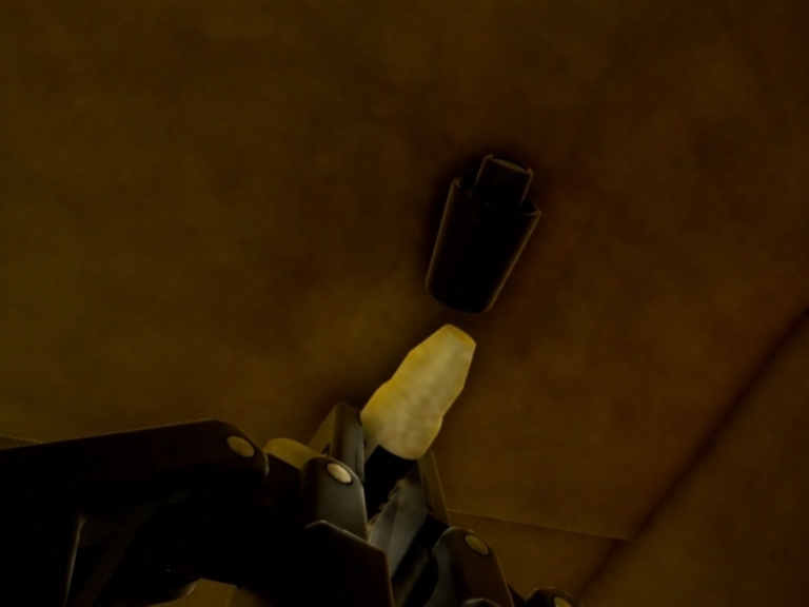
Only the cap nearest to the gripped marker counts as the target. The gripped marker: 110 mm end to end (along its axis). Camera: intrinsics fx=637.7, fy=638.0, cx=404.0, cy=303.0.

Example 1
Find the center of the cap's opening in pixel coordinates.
[458, 293]

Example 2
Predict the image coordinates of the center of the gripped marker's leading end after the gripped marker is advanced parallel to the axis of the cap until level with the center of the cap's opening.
[473, 305]

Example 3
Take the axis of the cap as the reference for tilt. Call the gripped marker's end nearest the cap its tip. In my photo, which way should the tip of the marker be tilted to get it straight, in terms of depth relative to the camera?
Toward the camera

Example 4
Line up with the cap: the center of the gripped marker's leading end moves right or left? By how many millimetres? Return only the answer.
Left, 3.8 mm

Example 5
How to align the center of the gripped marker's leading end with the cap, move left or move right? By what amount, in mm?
Left, 3.8 mm

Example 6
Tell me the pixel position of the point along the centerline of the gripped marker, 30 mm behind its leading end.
[388, 438]

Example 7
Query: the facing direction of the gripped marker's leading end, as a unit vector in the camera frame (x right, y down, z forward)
[0.53, -0.81, -0.25]

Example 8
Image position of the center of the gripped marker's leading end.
[460, 335]

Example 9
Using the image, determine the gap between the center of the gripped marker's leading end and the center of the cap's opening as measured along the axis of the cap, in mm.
7.8 mm

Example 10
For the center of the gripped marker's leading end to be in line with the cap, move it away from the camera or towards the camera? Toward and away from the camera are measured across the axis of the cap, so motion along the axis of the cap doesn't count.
Away

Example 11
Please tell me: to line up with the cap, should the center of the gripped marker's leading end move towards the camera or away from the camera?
Away

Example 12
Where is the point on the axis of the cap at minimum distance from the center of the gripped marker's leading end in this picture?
[446, 323]
